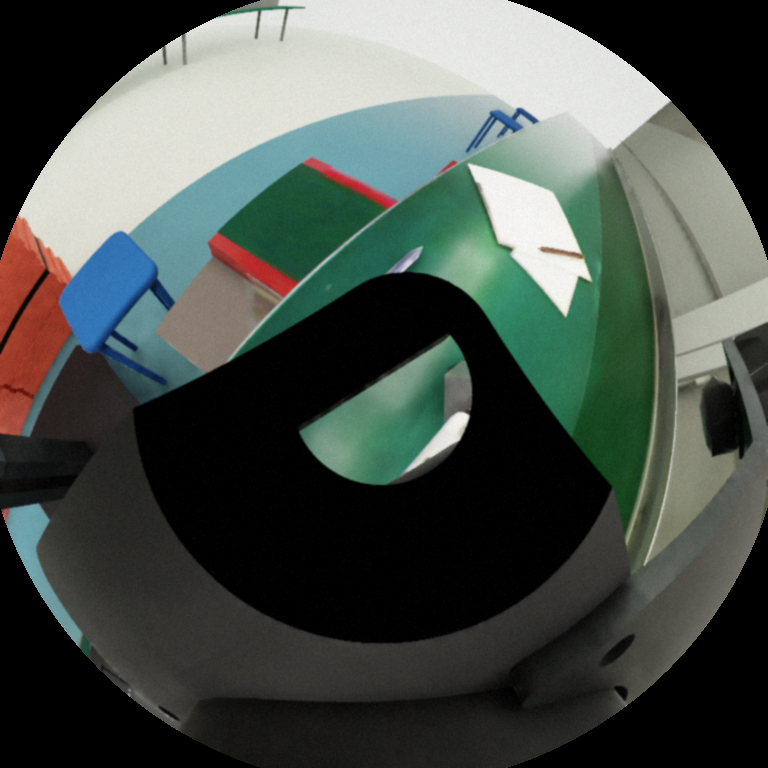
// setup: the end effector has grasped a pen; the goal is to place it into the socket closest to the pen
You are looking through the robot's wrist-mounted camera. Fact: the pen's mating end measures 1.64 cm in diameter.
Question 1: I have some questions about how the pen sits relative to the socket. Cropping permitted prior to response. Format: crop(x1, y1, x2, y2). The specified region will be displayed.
crop(420, 370, 520, 470)
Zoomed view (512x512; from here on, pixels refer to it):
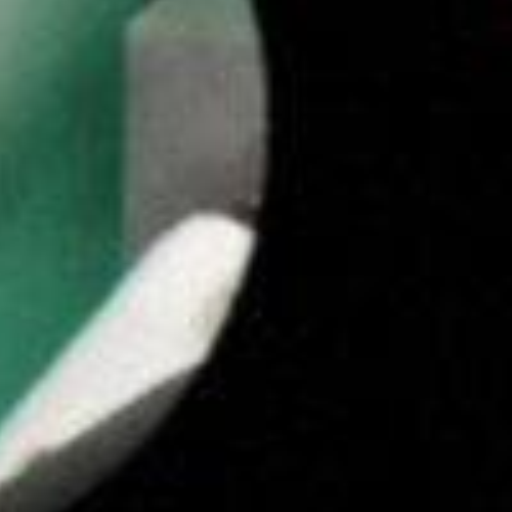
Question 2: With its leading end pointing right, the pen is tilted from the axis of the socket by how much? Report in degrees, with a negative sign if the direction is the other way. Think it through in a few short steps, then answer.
Leading end at [258, 207]
50 mm back along its center line: [127, 391]
If it were straight, that would be at [128, 389]
The difference has a component of 1.0 px left
At about 8.75 px/mm, that's 1.0 / 8.75 = 0.1 mm
Its rear end leans asin(0.1 / 50) = 0° that way
Final answer: 0
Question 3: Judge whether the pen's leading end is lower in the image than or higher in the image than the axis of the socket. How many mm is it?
Lower, 3.0 mm
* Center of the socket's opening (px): [287, 189]
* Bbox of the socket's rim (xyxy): [220, 122, 356, 254]
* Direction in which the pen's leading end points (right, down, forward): [0.54, -0.33, 0.78]
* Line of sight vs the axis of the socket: 28°
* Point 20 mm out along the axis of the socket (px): [246, 252]
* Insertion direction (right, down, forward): [0.54, -0.32, 0.78]
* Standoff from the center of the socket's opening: 1.4 mm
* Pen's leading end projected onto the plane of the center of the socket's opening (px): [261, 203]
